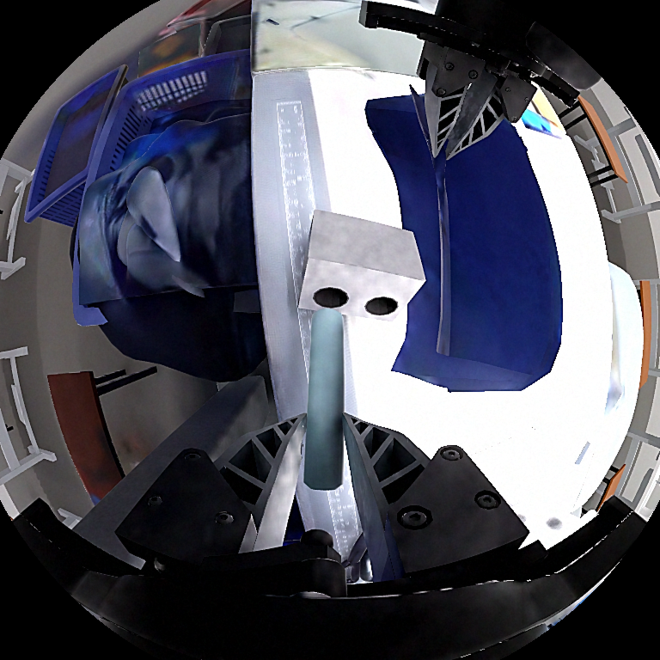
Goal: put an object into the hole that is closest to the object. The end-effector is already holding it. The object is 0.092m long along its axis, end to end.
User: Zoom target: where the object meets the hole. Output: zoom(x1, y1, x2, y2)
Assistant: zoom(220, 230, 420, 430)
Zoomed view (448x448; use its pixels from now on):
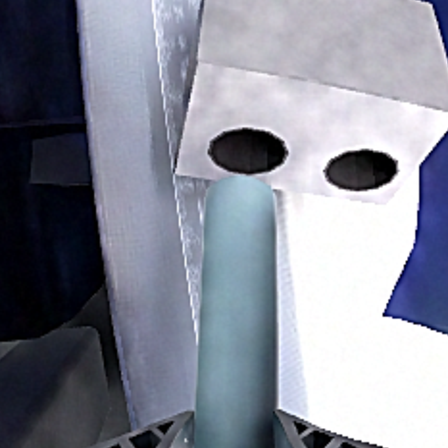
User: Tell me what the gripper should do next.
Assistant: Move the object 2 mm to the right and 2 mm further from the camera. Then slide it straight in.
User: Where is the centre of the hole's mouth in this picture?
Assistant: (248, 152)
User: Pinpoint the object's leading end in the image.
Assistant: (240, 187)
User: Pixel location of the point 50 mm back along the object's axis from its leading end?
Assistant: (235, 384)
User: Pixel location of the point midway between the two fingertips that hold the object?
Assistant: (233, 420)
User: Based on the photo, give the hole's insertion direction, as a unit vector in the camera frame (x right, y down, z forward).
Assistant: [0.03, -0.87, 0.49]
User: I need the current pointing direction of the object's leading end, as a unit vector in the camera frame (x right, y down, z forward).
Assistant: [0.02, -0.87, 0.50]
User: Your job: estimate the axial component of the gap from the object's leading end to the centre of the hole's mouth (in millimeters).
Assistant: 12 mm
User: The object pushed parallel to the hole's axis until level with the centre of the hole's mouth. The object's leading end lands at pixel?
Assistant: (242, 148)
